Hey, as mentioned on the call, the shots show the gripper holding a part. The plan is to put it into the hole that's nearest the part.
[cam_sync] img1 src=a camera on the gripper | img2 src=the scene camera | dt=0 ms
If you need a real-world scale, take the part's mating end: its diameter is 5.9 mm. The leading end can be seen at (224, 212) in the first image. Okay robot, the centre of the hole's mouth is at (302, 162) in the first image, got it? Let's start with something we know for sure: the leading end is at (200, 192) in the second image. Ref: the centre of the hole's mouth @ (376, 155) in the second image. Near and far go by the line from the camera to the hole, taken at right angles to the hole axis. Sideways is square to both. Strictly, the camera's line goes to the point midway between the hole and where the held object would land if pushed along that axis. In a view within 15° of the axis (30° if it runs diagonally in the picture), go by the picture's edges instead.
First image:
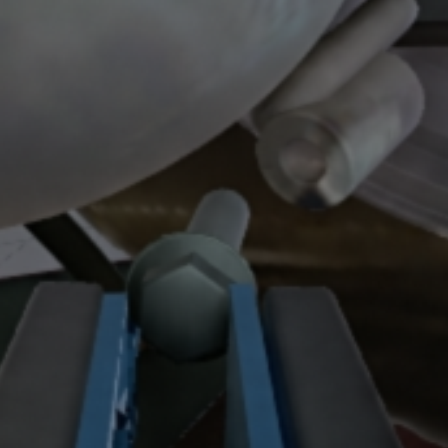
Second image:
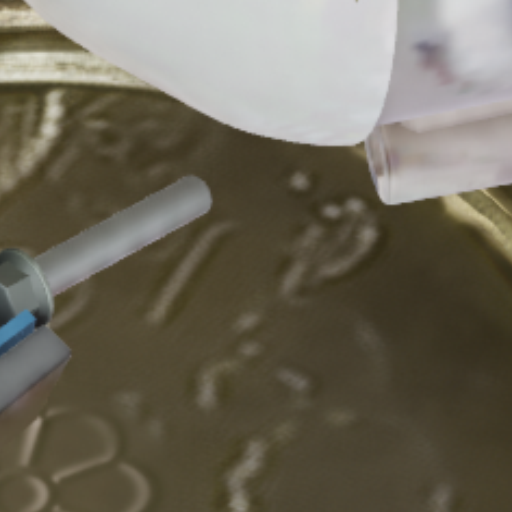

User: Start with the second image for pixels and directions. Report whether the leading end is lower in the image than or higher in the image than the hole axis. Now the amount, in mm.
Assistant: 0 mm
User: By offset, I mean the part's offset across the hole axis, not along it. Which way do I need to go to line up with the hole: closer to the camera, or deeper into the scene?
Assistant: Deeper into the scene.
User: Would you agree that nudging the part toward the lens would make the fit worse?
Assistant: Yes
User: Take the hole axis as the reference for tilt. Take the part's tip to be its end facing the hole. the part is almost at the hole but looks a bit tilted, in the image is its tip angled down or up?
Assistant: its tip is angled up.
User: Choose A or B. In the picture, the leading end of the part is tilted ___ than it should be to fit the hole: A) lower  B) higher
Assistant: B
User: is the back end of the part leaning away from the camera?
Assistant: no
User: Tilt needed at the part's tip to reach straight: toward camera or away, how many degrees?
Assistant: Toward, 26.5°
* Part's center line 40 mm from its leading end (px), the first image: (182, 316)
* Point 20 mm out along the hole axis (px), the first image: (231, 229)
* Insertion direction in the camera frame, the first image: [0.51, -0.44, 0.74]
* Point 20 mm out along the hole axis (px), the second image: (246, 180)
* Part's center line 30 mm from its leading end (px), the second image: (46, 275)
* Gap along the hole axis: 29 mm
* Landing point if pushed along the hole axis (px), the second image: (389, 156)
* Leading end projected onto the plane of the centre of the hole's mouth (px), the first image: (329, 116)
